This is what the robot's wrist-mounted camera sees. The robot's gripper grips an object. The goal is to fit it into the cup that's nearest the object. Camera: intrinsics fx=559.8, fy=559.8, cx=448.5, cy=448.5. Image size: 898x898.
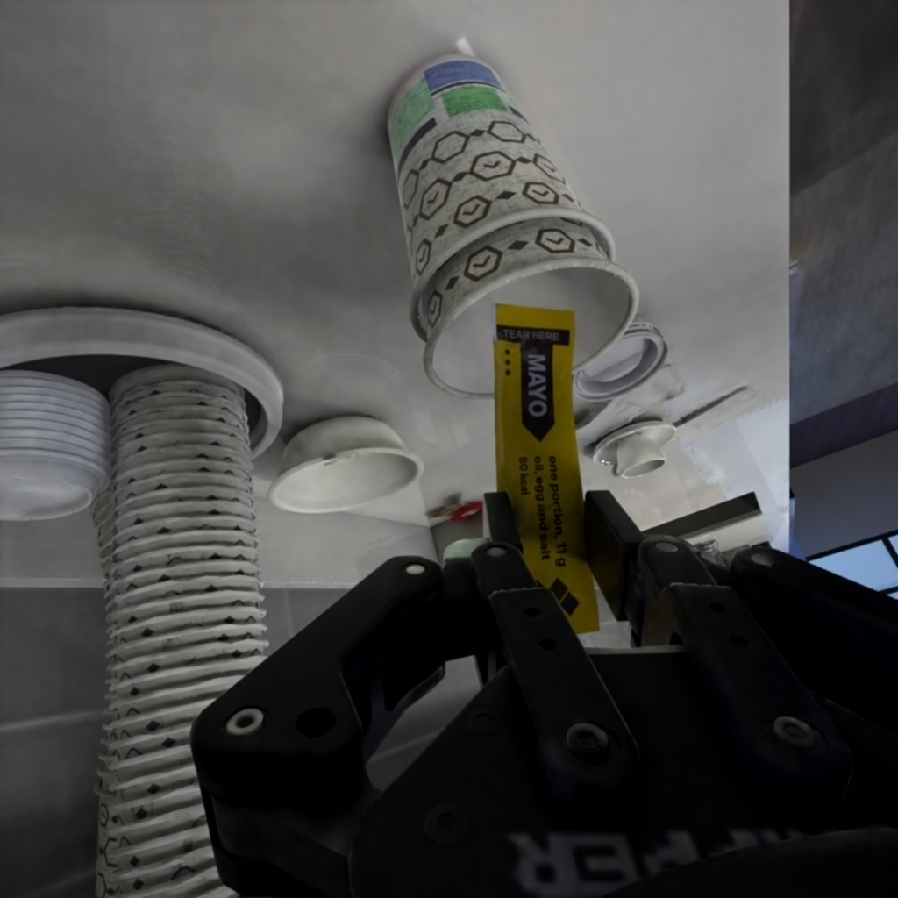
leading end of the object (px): [532, 306]

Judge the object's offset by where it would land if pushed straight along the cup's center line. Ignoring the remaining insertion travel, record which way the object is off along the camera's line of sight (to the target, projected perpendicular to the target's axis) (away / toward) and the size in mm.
Toward, 33 mm

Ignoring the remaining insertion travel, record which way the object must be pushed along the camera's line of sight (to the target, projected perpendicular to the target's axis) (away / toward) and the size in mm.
Away, 33 mm
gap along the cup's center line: 6 mm
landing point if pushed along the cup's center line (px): [527, 293]
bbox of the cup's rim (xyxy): [431, 268, 631, 396]
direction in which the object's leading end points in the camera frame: [0.00, -0.95, 0.32]
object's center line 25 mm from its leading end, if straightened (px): [556, 365]
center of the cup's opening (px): [530, 341]

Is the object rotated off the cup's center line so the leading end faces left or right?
right

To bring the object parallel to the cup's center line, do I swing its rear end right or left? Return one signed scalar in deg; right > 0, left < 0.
+15
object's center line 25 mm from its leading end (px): [536, 370]
